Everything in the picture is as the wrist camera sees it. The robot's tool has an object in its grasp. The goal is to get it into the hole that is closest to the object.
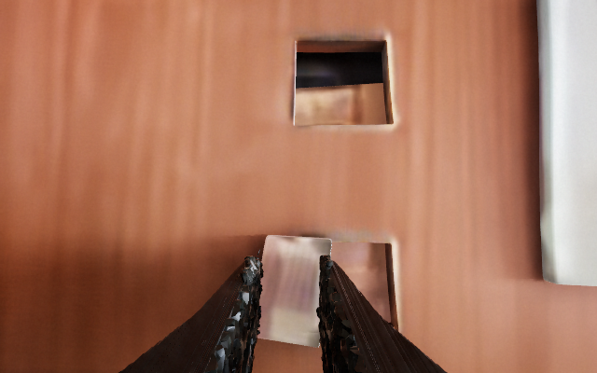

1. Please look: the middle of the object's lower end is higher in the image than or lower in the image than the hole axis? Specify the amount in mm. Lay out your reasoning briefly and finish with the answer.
Leading end at (290, 284), hole at (342, 286)
Gap along the axis ≈ 3.2 mm
Pushed straight in, it lands at (291, 282)
Its miss has a component of 3.7 px up in the image
Scale that way ≈ 2.97 px/mm
Offset = 3.7 / 2.97 = 1.2 mm
Answer: 1.2 mm higher
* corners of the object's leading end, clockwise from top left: (264, 229), (330, 238), (318, 340), (250, 331)
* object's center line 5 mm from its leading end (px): (290, 287)
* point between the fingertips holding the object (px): (289, 273)
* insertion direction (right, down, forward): [0.01, 0.06, 1.00]
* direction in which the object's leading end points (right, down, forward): [-0.01, 0.09, 1.00]
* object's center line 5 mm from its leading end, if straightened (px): (290, 288)
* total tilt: 2°
